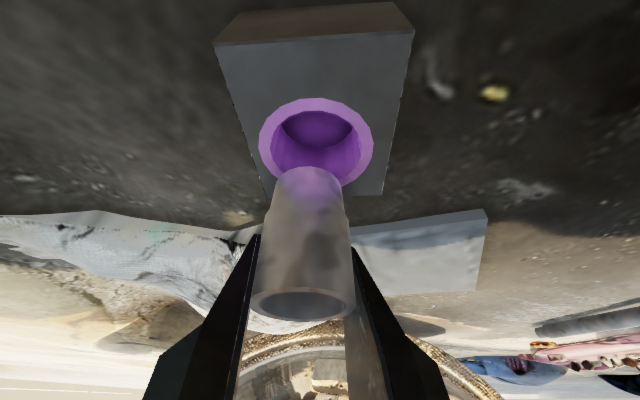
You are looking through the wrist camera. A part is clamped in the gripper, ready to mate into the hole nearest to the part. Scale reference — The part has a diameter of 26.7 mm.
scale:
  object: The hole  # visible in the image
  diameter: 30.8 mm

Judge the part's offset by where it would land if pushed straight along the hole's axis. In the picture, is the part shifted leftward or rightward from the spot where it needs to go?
It's shifted leftward.

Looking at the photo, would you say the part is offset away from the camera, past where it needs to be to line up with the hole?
Yes

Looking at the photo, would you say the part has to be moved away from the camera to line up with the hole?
No
